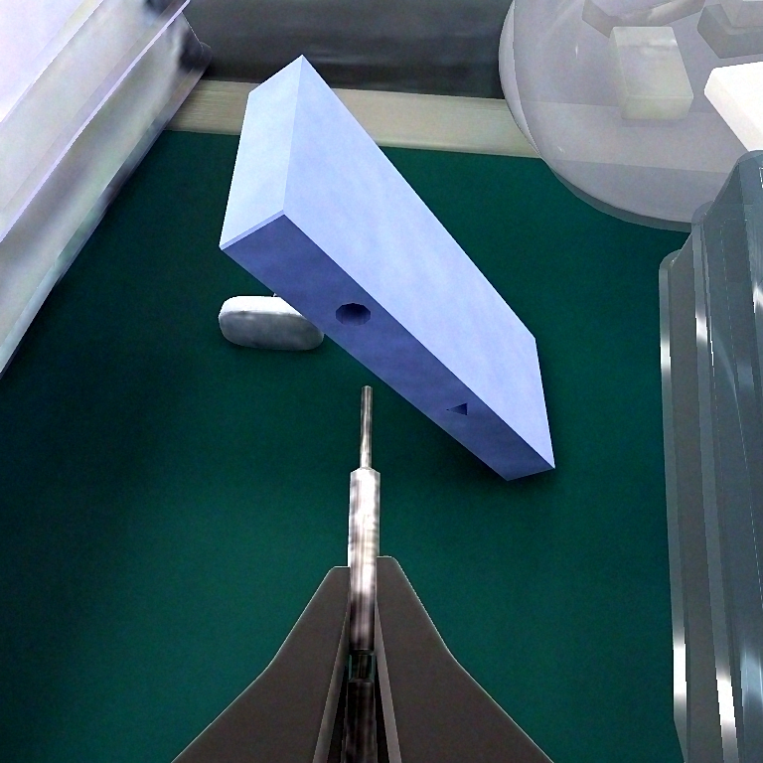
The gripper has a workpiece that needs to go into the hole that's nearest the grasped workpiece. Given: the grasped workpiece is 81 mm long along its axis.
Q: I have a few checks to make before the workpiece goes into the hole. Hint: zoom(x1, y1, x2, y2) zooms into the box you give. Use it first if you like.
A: zoom(220, 220, 510, 510)
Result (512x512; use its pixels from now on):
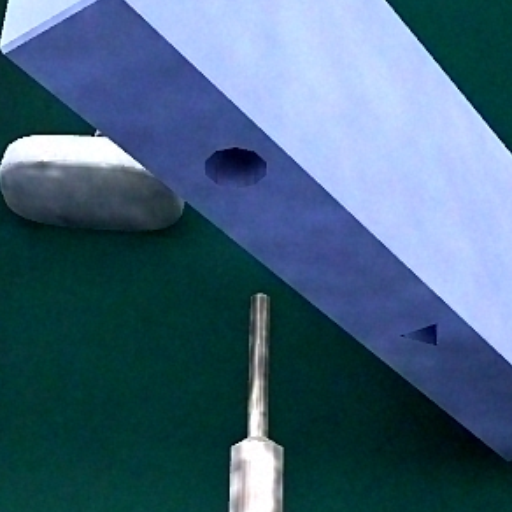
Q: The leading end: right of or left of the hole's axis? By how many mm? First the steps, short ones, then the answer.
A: Leading end at (260, 295), hole at (235, 168)
Gap along the axis ≈ 15.9 mm
Pushed straight in, it lands at (262, 188)
Its miss has a component of 27.4 px right
Scale that way ≈ 8.15 px/mm
Offset = 27.4 / 8.15 = 3.4 mm
So: 3.4 mm right
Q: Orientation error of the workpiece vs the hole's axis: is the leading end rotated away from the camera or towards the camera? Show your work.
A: Leading end at (260, 295)
20 mm back along its center line: (257, 458)
If it were straight, that would be at (257, 451)
The difference has a component of 7.8 px away from the camera
At about 4.05 px/mm, that's 7.8 / 4.05 = 1.9 mm
Its tail end leans asin(1.9 / 20) = 5° that way, so its leading end points towards the camera
So: Towards
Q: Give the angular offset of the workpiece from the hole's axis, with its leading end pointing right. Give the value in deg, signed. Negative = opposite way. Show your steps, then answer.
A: Leading end at (260, 295)
20 mm back along its center line: (257, 458)
If it were straight, that would be at (257, 451)
The difference has a component of 0.2 px right
At about 9.28 px/mm, that's 0.2 / 9.28 = 0.0 mm
Its tail end leans asin(0.0 / 20) = 0° that way
So: 0
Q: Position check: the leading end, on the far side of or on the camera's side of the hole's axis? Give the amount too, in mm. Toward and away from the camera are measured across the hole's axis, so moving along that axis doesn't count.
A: 3.7 mm to the far side
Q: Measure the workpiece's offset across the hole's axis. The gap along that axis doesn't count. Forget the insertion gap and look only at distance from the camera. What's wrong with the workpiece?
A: Too far from the camera.
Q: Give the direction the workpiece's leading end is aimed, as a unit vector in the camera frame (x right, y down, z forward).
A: [0.01, -0.88, 0.47]
